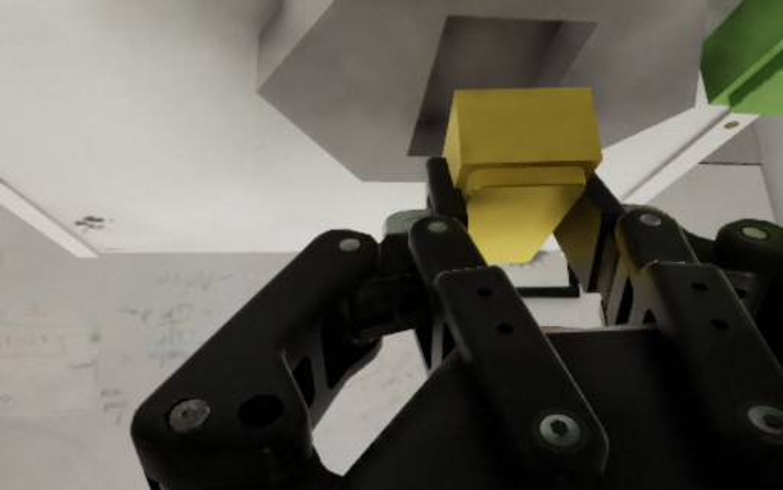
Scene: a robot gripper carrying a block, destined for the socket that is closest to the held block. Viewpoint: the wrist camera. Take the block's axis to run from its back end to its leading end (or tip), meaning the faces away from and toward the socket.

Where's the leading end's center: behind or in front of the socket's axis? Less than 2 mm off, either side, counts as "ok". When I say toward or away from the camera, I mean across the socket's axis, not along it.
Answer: Behind
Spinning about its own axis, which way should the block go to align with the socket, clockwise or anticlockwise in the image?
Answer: It should go clockwise.
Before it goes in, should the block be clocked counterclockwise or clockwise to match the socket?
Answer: clockwise
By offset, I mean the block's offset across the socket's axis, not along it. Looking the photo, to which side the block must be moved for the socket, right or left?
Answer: Left
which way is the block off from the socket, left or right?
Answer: right
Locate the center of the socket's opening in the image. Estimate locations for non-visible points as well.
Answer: (485, 101)
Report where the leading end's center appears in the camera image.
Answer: (497, 154)
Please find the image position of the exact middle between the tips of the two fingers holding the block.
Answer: (499, 185)
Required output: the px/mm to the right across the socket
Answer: 3.6
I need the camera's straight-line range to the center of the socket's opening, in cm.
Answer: 17.1 cm
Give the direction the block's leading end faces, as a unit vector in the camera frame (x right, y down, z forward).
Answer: [-0.03, -0.94, 0.33]
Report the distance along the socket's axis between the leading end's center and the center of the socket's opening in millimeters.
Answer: 14.3 mm
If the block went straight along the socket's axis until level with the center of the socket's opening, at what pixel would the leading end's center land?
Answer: (493, 110)
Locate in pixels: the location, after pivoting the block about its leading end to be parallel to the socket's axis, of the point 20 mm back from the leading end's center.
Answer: (504, 219)
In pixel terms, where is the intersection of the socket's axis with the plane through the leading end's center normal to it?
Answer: (489, 146)
